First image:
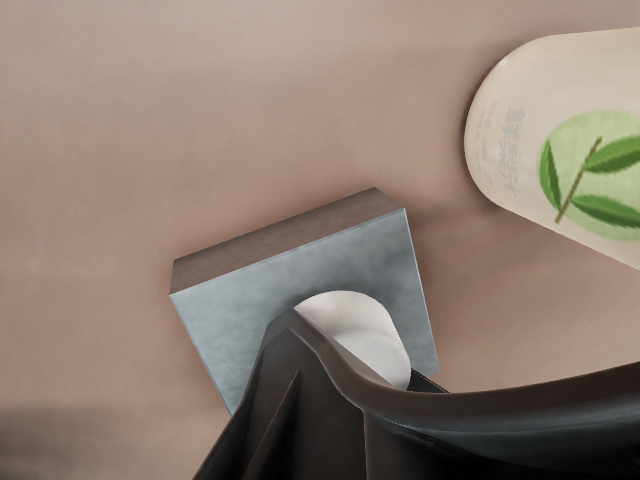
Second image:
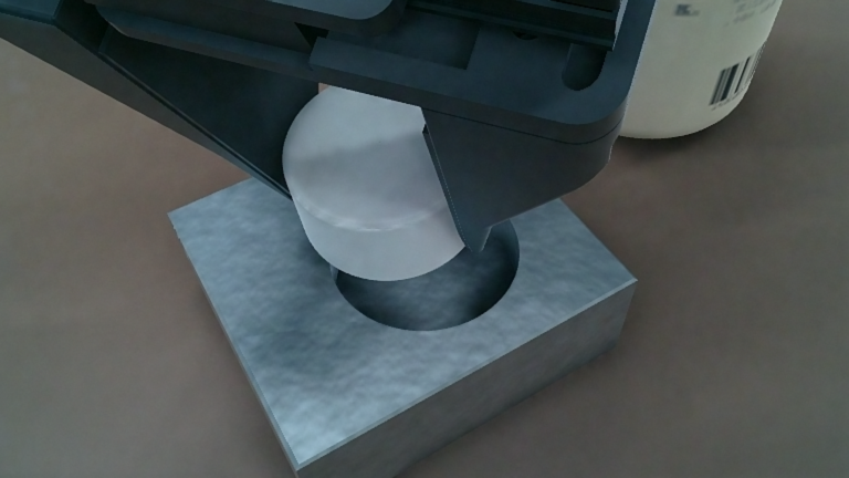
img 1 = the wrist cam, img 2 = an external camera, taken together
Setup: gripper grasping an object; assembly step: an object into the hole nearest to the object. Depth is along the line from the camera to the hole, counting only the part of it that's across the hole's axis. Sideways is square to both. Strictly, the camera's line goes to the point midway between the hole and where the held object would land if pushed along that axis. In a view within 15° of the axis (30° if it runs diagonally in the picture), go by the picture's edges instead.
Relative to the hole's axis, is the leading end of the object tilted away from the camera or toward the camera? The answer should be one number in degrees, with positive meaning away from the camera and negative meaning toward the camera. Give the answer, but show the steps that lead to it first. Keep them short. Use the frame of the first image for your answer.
If it were straight, the object would be seen about 37° from end-on
It's seen about 42° from end-on
Its rear end leans 42 - 37 = 5° away from the camera, so its leading end points toward the camera
=> -5
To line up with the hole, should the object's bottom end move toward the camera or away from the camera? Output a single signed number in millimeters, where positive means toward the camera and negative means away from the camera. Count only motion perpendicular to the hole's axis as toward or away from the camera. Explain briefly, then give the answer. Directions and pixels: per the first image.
The first image: leading end at (334, 340), hole at (340, 345)
The second image: leading end at (392, 199), hole at (424, 249)
Let g be the gap along the axis, d the offset away from the first image's camera, and s the offset to the right in the first image
s ≈ -1.1 mm
In the first image it looks -2.1 mm out along the axis: 0.61 g + 0.79 d = -2.1
In the second image it looks 10.9 mm out along the axis: 0.61 g - 0.65 d + 0.45 s = 10.9
Solving: g = 8.7 mm, d = -9.4 mm
=> -9.4
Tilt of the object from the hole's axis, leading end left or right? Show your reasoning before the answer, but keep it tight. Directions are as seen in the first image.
Leading end at (334, 340)
10 mm back along its center line: (340, 362)
If it were straight, that would be at (343, 358)
The difference has a component of 4.0 px left
At about 3.3 px/mm, that's 4.0 / 3.3 = 1.2 mm
Its rear end leans asin(1.2 / 10) = 7° that way, so its leading end points right
=> Right
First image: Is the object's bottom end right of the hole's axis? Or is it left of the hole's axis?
Left
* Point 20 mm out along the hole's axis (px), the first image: (358, 381)
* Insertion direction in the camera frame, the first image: [-0.24, -0.35, 0.90]
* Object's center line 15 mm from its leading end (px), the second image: (383, 158)
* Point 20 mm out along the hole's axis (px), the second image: (420, 187)
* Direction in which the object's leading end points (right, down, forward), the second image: [0.08, 0.50, 0.86]
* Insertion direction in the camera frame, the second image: [0.03, 0.62, 0.79]
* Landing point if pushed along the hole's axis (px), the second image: (394, 225)
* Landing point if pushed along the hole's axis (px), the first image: (327, 326)
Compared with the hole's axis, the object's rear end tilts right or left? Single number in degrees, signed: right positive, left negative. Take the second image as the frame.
-3
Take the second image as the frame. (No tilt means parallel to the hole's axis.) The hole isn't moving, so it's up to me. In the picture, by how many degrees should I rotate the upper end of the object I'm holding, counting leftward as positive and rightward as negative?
-3°
